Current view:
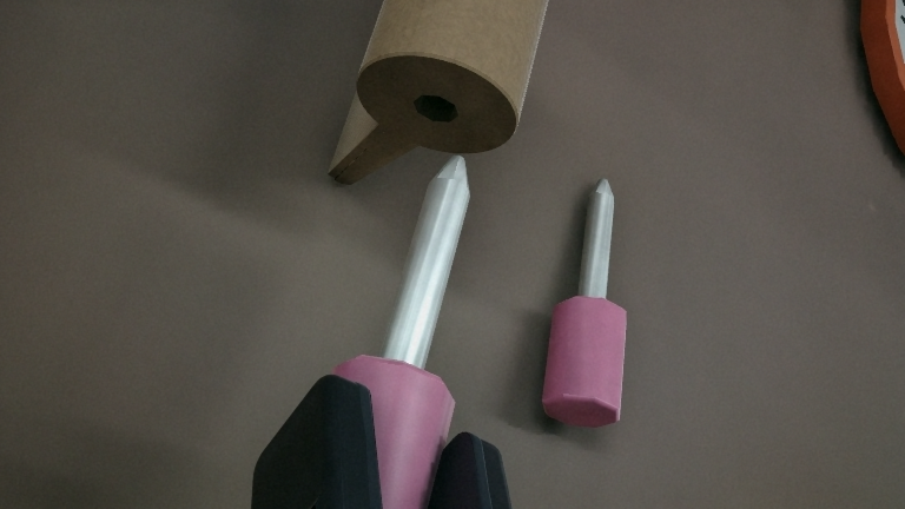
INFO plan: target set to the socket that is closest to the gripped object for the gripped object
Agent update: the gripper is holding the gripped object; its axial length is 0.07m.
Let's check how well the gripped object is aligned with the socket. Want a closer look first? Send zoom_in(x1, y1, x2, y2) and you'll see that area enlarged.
zoom_in(300, 50, 610, 360)
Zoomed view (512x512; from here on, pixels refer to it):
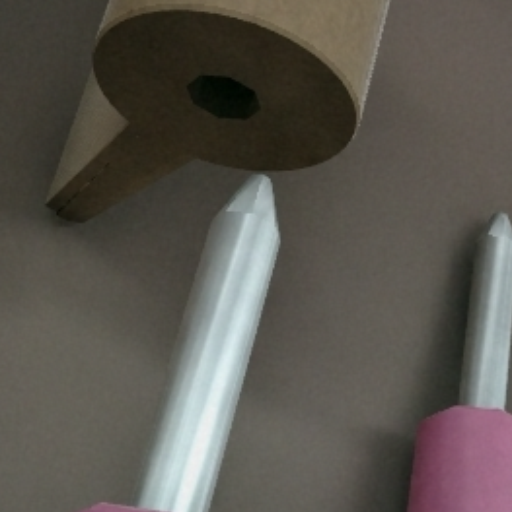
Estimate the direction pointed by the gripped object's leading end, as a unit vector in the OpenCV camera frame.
[0.23, -0.86, 0.46]
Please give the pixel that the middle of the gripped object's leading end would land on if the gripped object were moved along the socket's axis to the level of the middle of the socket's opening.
[278, 114]
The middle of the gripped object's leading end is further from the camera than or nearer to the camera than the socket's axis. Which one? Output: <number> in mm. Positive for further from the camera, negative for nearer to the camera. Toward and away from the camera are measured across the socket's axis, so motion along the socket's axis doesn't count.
+0.1
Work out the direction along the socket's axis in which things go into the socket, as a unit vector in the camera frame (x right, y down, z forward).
[0.24, -0.90, 0.38]
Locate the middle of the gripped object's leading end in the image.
[260, 178]
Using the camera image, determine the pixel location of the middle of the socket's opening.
[223, 97]
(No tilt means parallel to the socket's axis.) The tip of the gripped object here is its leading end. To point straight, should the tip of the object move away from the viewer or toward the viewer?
toward
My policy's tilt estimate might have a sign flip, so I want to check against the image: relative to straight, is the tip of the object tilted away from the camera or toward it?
The tip is tilted away from the camera.
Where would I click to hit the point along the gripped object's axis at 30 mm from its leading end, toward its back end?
[191, 424]
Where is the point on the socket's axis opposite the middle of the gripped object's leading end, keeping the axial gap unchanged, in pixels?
[204, 161]
